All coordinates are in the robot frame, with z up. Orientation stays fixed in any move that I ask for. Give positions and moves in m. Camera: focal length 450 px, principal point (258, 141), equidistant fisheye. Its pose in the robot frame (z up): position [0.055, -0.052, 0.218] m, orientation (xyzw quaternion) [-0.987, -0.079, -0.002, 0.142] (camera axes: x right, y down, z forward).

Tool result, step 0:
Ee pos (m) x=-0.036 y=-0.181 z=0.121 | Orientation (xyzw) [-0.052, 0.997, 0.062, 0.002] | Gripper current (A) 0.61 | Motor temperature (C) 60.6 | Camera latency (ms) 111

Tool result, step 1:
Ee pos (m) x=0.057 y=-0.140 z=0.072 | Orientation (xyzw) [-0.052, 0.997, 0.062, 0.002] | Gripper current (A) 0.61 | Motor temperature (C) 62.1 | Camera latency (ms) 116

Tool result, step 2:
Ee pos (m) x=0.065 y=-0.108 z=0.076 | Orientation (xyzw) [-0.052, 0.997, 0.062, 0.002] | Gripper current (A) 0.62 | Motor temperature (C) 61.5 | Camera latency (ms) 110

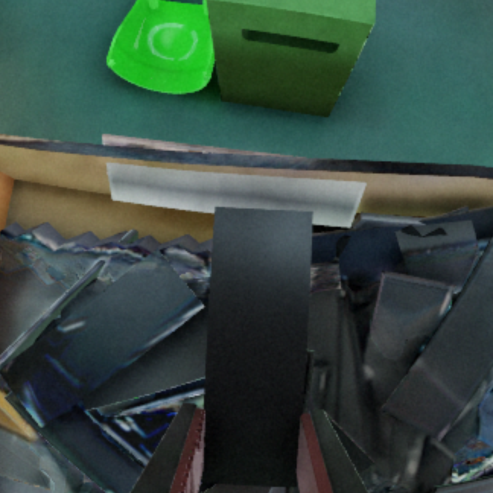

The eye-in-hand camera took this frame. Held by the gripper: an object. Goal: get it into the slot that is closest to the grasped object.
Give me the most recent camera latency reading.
110 ms
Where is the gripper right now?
x=0.065 y=-0.108 z=0.076
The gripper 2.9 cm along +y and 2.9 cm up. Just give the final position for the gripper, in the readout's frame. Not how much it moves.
x=0.065 y=-0.079 z=0.105
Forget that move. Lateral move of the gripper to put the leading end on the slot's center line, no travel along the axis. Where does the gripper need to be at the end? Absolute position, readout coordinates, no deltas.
x=0.065 y=-0.108 z=0.073
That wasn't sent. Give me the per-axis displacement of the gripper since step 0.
x=0.101 y=0.073 z=-0.045
